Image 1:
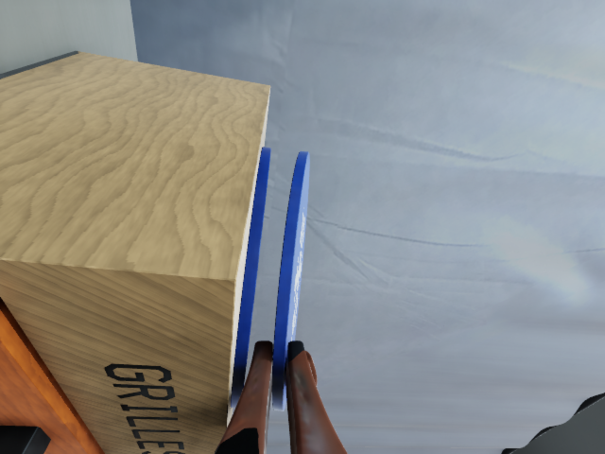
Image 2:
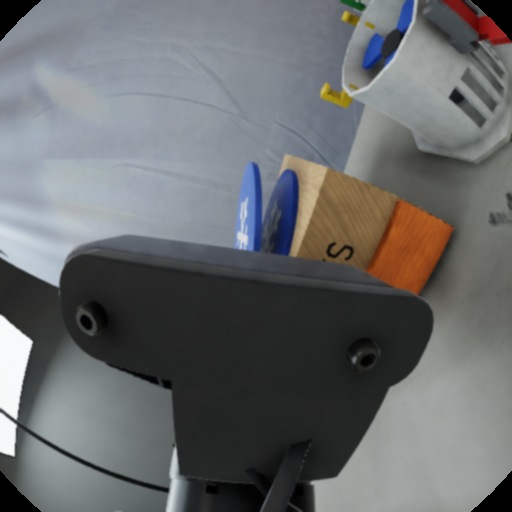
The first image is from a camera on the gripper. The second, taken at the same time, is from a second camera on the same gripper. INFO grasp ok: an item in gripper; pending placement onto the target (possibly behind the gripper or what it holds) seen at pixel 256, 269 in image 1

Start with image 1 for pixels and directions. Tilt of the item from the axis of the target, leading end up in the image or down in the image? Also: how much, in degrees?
0°
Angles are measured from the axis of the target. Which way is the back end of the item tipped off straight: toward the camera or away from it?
The back end is tipped toward the camera.
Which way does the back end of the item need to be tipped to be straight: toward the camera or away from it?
The back end needs to be tipped away from the camera.
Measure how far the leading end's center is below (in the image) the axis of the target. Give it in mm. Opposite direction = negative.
-0.2
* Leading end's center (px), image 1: (291, 272)
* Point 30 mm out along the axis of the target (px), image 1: (303, 274)
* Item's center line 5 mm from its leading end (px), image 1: (298, 273)
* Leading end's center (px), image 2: (246, 237)
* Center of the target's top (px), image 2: (267, 240)
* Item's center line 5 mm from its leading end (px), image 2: (241, 237)
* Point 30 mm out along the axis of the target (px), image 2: (238, 233)
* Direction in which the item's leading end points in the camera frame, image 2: [0.98, 0.05, 0.18]
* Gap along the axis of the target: 21.4 mm
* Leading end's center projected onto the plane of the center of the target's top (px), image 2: (267, 242)
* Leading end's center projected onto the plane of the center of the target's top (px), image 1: (256, 269)
